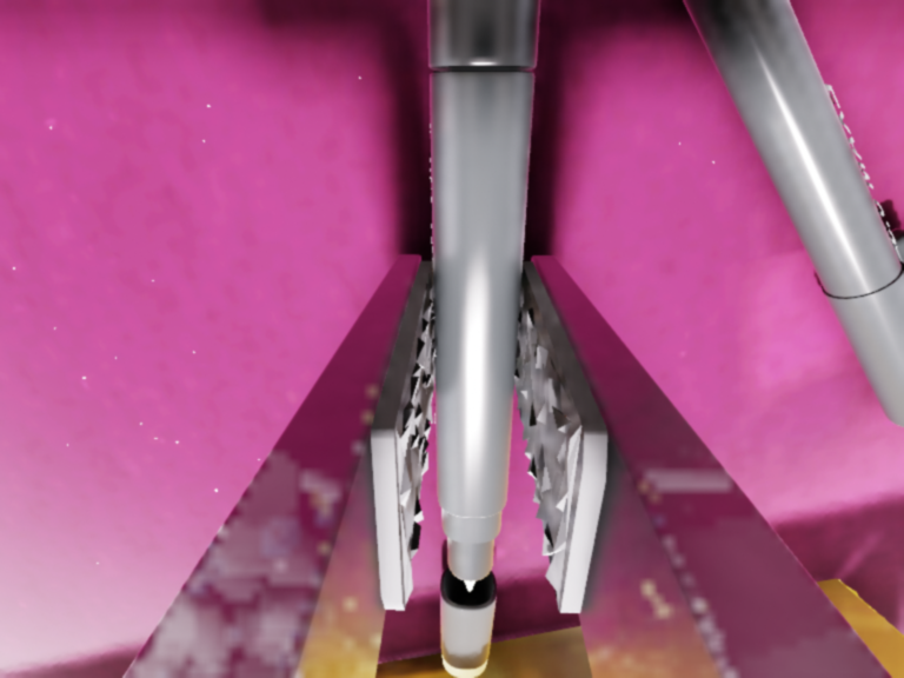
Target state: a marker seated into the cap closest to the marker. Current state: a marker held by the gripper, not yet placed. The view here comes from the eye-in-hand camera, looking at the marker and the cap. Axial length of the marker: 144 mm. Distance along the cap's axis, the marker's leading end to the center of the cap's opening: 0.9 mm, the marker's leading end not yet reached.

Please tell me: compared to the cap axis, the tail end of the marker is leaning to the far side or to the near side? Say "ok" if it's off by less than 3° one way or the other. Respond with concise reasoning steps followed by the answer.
If it were straight, the marker would be seen about 39° from end-on
It's seen about 37° from end-on
Its tail end leans 39 - 37 = 2° to the near side, so its leading end points to the far side
So: ok

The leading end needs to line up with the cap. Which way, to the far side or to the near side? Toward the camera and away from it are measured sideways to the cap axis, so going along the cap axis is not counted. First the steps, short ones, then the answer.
Leading end at [469, 589], cap at [468, 583]
Gap along the axis ≈ 0.9 mm
Pushed straight in, it lands at [469, 591]
Its miss has a component of 8.5 px to the near side
Scale that way ≈ 3.66 px/mm
Offset = 8.5 / 3.66 = 2.3 mm
So: far side

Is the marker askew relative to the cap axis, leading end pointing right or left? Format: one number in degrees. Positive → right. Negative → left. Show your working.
Leading end at [469, 589]
50 mm back along its center line: [473, 410]
If it were straight, that would be at [480, 407]
The difference has a component of 5.8 px left
At about 5.24 px/mm, that's 5.8 / 5.24 = 1.1 mm
Its tail end leans asin(1.1 / 50) = 1° that way, so its leading end points right
So: +1
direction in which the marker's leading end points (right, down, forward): [0.00, 0.90, 0.44]
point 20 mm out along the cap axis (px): [472, 519]
